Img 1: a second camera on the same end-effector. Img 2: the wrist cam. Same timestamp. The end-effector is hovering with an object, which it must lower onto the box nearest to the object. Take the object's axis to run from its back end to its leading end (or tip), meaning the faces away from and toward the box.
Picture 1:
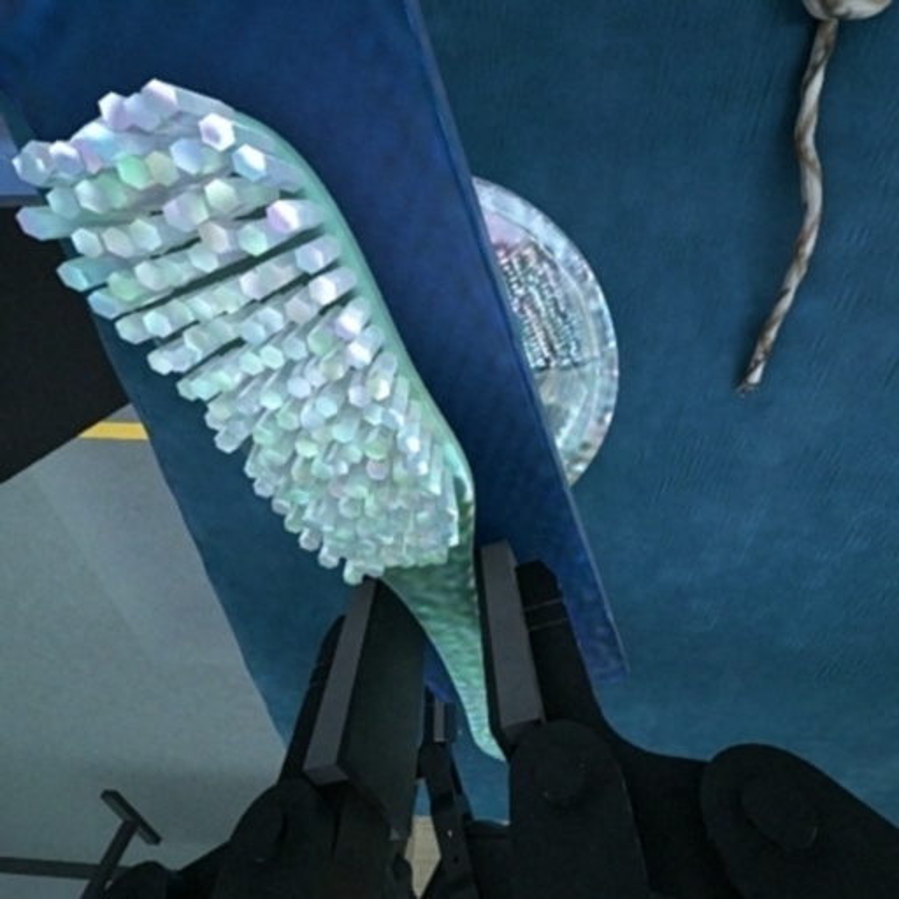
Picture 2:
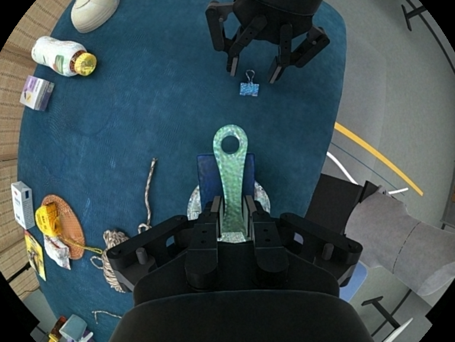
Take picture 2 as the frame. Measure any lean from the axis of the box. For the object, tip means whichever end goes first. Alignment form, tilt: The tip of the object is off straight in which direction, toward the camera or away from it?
The tip is off straight by 1.5° away from the camera.
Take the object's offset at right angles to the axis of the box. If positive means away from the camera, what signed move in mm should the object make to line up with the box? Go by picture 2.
+21 mm
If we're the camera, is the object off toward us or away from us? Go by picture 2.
toward us
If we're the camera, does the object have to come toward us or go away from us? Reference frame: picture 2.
away from us
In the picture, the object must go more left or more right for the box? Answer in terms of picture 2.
More left
